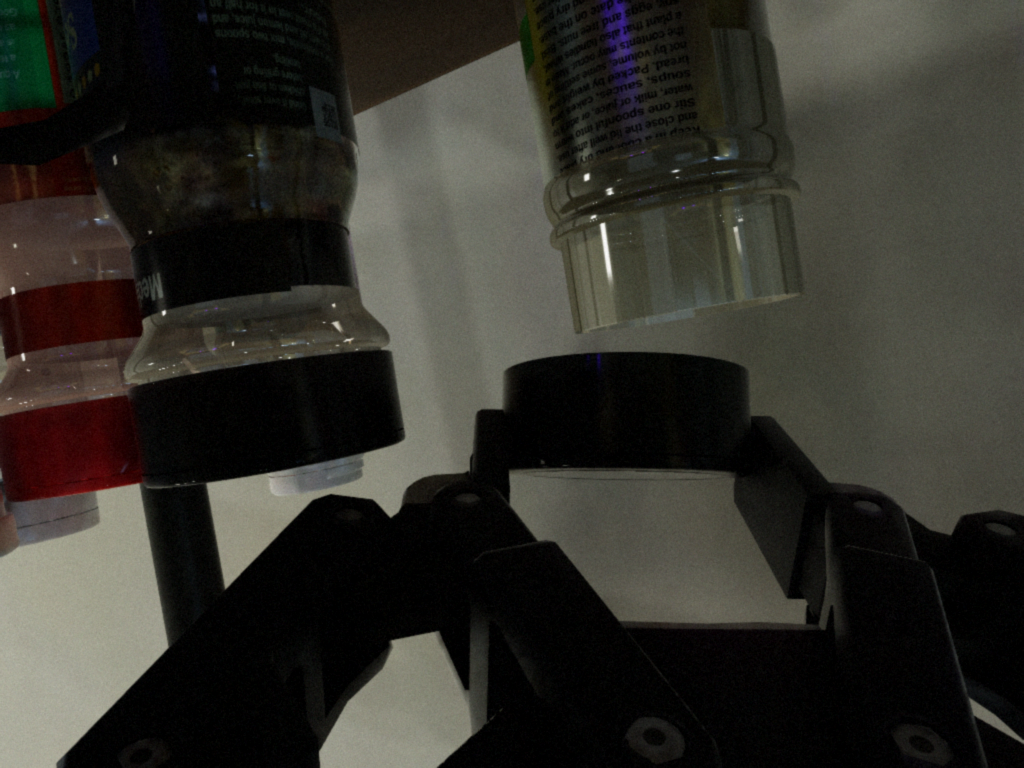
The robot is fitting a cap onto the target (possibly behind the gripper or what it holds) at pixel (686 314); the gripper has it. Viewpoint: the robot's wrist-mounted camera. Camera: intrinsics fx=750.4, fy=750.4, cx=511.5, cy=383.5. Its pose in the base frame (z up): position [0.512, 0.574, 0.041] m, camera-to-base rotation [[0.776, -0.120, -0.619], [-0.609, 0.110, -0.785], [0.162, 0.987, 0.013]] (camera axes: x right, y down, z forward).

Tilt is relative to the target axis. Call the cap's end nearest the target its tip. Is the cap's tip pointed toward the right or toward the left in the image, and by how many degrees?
Toward the right, 8°
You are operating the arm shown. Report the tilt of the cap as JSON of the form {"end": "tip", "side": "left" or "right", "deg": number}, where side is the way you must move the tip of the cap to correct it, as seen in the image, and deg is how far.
{"end": "tip", "side": "left", "deg": 8}
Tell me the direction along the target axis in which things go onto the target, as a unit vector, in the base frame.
[0.00, 0.00, -1.00]
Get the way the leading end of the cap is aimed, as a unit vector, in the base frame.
[0.03, -0.25, -0.97]
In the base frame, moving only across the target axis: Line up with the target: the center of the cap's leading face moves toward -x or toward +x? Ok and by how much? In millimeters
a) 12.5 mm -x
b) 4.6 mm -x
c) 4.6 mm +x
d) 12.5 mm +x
d
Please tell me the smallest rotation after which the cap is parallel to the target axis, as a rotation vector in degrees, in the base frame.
[14, 2, 0]
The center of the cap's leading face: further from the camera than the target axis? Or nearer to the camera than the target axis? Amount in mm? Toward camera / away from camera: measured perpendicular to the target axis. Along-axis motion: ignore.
Hard to tell from this view: probably between 17.0 mm nearer and 2.0 mm nearer. I'd look again from closer, or from another side.
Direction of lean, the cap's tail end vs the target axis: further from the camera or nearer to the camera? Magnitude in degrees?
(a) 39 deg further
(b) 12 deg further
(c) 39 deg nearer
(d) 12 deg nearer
d
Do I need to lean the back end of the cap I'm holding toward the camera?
No.
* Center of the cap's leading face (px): (623, 376)
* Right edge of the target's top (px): (798, 295)
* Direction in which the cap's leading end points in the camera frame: [0.02, -0.99, 0.16]
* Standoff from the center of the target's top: 11.3 mm
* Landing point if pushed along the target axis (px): (615, 326)
